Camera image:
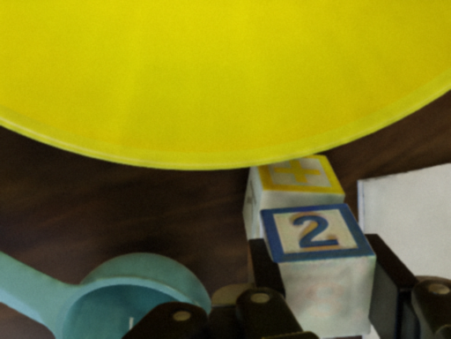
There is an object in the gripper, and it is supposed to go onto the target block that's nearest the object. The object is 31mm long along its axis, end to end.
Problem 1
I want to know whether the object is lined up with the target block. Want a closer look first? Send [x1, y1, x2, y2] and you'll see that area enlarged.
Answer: [200, 139, 400, 339]
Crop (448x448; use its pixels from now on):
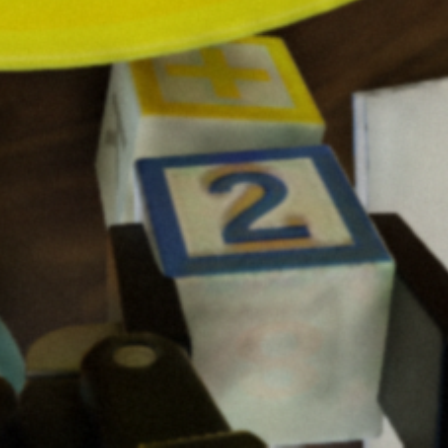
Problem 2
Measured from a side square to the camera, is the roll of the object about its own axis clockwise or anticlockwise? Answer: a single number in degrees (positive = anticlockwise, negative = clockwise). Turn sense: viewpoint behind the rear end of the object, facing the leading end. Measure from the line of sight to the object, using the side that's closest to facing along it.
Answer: -15
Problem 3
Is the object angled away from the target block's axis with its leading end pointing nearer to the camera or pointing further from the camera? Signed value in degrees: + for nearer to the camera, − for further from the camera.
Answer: -5
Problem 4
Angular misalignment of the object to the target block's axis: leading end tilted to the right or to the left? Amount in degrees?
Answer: 0°
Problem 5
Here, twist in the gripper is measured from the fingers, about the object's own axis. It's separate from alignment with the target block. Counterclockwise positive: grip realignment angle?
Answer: -3°
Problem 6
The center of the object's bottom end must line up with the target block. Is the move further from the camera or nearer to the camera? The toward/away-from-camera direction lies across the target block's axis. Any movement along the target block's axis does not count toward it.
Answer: Nearer
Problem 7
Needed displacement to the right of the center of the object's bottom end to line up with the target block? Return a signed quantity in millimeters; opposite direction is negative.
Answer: -0.4
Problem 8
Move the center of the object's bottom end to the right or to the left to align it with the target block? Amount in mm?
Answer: Left, 0.4 mm
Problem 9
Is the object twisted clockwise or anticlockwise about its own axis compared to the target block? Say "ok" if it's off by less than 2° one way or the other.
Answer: Anticlockwise
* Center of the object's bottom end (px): [231, 232]
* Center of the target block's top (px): [217, 197]
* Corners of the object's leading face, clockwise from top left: [131, 156], [330, 139], [323, 302], [138, 318]
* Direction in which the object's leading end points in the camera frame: [-0.05, -0.44, 0.90]
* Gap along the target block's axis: 6.3 mm
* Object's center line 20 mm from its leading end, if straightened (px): [261, 322]
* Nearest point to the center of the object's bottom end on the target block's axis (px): [225, 222]
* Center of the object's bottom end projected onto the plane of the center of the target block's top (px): [222, 207]
